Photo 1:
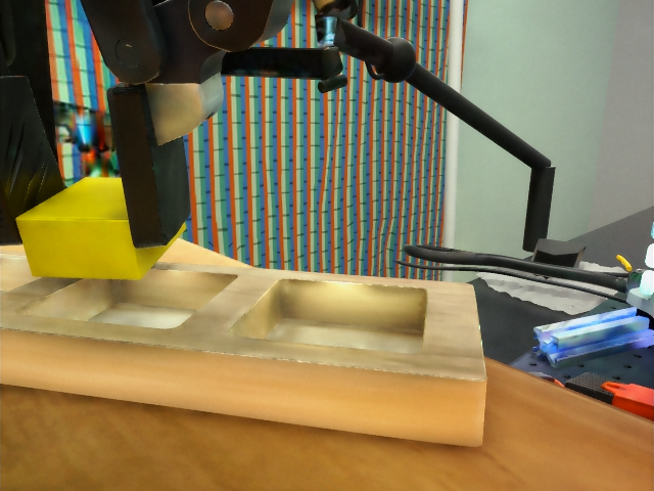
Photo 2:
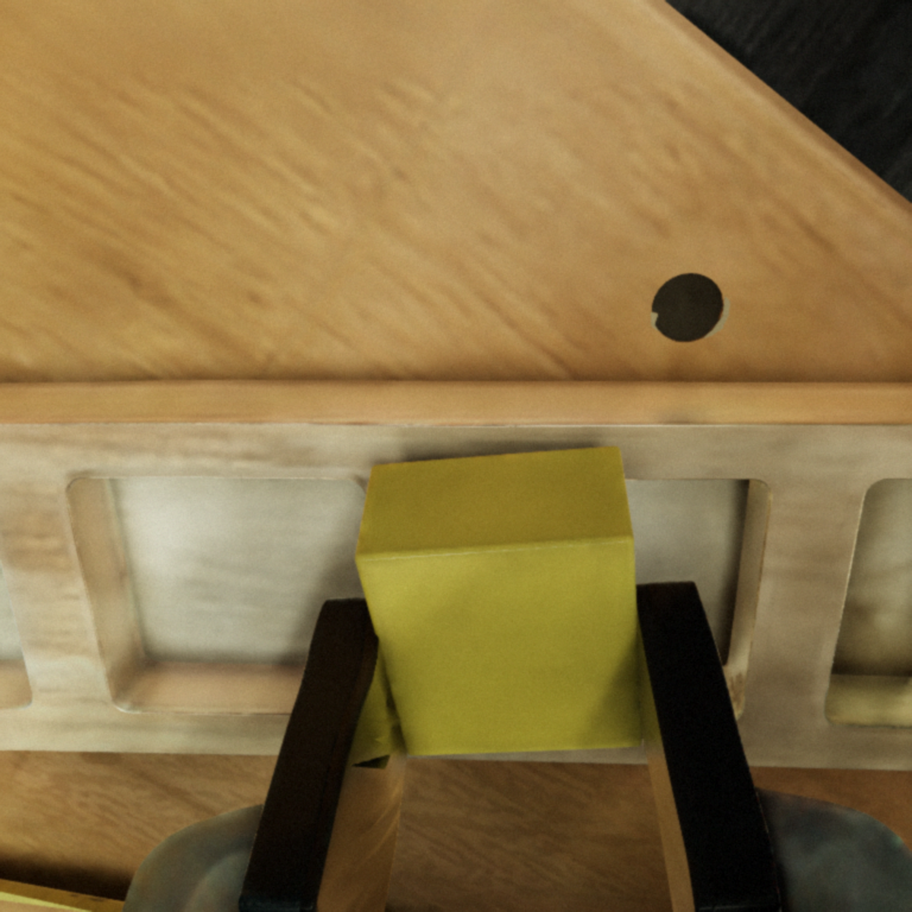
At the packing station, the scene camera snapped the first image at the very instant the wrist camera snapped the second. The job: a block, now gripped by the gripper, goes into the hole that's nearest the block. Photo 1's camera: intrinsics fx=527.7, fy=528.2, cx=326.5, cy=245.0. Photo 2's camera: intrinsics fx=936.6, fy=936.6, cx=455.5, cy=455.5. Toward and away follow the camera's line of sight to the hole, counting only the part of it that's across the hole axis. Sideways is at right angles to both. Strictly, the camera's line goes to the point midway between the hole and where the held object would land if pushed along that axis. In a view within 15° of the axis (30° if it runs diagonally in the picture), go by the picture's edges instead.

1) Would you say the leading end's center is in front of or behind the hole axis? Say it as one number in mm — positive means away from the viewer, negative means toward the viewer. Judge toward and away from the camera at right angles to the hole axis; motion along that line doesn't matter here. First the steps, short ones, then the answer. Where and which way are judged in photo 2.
Photo 2: leading end at (508, 560), hole at (604, 608)
Photo 1: leading end at (116, 251), hole at (137, 292)
Let g be the gap along the axis, d the offset away from photo 2's camera, and s the offset to the right in photo 2
s ≈ -11.7 mm
In photo 2 it looks -7.1 mm out along the axis: 0.56 g + 0.82 d + 0.07 s = -7.1
In photo 1 it looks 11.6 mm out along the axis: 0.95 g - 0.28 d - 0.14 s = 11.6
Solving: g = 6.8 mm, d = -12.3 mm
So: -12.3
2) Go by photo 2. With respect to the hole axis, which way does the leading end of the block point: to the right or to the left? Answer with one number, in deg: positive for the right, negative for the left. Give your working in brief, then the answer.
Leading end at (508, 560)
10 mm back along its center line: (508, 619)
If it were straight, that would be at (508, 606)
The difference has a component of 1.1 px to the left
At about 8.87 px/mm, that's 1.1 / 8.87 = 0.1 mm
Its back end leans asin(0.1 / 10) = 1° that way, so its leading end points to the right
So: 1
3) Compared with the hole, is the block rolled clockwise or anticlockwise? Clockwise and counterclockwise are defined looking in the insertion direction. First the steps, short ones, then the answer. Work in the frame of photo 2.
Across its leading end, its midline runs from (395, 568) to (625, 552)
Matched to the hole, that would run from (394, 559) to (625, 560)
So it's rolled about 6° anticlockwise
So: anticlockwise
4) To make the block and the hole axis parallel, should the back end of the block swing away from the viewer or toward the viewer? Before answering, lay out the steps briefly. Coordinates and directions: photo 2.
If it were straight, the block would be seen about 31° from end-on
It's seen about 42° from end-on
Its back end leans 42 - 31 = 11° away from the viewer, so its leading end points toward the viewer
So: toward
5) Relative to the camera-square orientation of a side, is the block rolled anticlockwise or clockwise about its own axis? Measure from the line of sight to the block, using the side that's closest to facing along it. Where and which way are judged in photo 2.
anticlockwise
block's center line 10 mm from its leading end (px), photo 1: (109, 216)
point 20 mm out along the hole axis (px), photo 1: (131, 212)
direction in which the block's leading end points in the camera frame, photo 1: [0.02, 0.91, 0.41]
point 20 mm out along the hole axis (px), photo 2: (619, 707)
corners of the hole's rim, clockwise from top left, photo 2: (452, 478), (772, 478), (741, 724), (460, 719)
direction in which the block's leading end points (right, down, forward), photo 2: [0.05, -0.58, 0.81]
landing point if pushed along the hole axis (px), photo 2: (509, 532)
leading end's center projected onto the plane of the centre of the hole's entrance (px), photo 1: (118, 275)
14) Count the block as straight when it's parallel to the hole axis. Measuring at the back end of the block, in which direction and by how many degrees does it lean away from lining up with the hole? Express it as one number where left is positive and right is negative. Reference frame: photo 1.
+6°
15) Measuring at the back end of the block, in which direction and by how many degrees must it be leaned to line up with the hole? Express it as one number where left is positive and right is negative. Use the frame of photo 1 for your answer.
-6°
